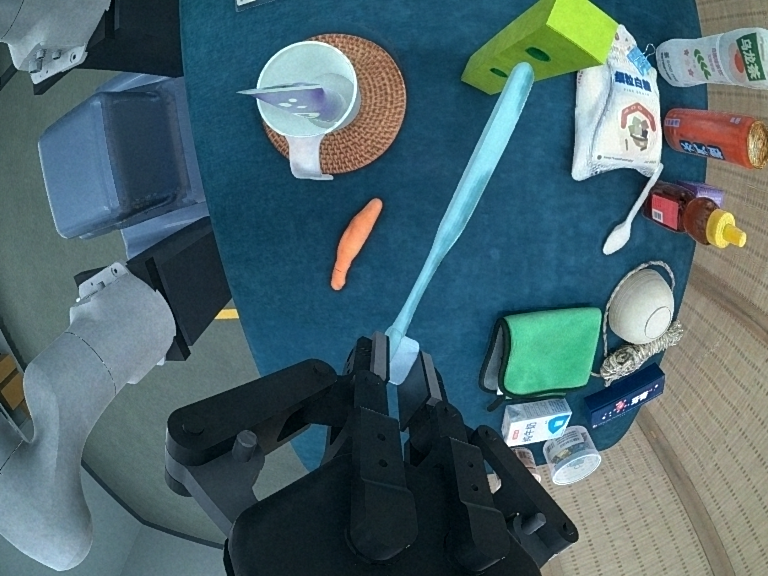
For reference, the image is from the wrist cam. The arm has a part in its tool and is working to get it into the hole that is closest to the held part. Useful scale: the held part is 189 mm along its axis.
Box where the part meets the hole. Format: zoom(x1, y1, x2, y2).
zoom(460, 0, 610, 150)
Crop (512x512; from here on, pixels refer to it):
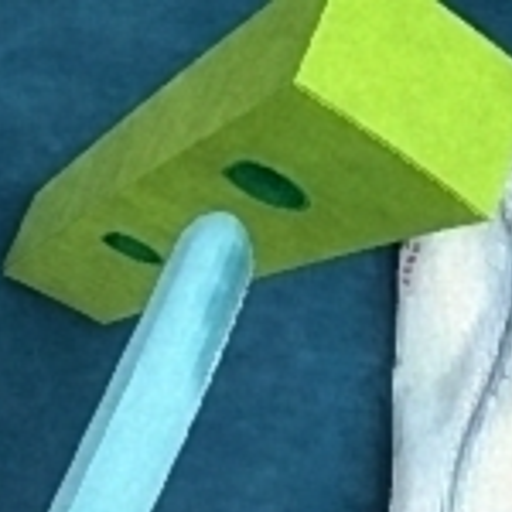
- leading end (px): [225, 226]
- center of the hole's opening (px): [264, 184]
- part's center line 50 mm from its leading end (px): [128, 440]
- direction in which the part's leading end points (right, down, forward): [0.45, -0.89, -0.05]
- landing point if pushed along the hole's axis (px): [253, 162]
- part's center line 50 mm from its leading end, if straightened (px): [113, 474]

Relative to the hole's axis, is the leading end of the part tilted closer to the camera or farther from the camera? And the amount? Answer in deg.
farther, 22°

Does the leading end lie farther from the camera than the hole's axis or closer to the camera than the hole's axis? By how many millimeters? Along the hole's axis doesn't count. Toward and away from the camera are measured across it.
closer, 7.3 mm

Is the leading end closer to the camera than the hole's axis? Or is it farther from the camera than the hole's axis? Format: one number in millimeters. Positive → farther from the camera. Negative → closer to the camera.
-7.3
